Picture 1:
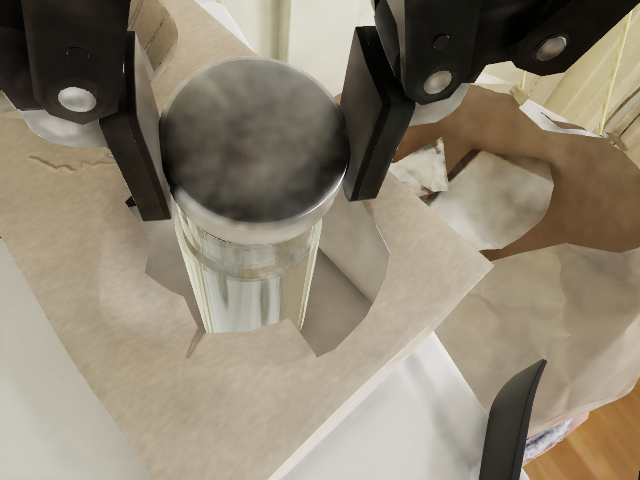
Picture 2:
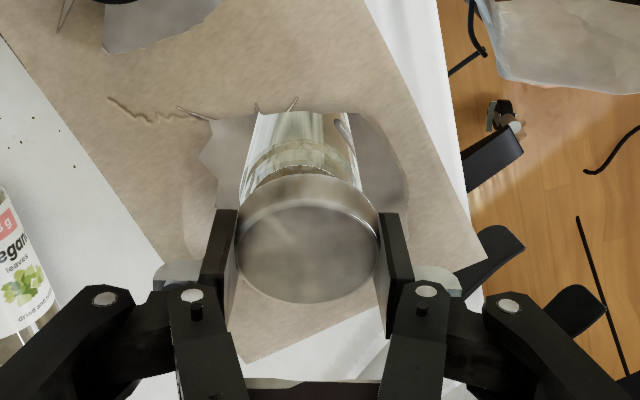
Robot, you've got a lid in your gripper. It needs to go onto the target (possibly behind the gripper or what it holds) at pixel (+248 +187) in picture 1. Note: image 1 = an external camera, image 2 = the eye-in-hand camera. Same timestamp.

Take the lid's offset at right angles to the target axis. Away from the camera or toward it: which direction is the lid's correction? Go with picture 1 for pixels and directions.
Toward the camera.
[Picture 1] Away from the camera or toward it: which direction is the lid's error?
Away from the camera.
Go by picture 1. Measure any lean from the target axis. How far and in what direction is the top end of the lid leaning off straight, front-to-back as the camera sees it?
15° toward the camera
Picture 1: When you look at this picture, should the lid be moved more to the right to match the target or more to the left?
left
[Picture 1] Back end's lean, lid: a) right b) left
a
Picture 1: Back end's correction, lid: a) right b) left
b
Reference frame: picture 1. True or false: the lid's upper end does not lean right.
false
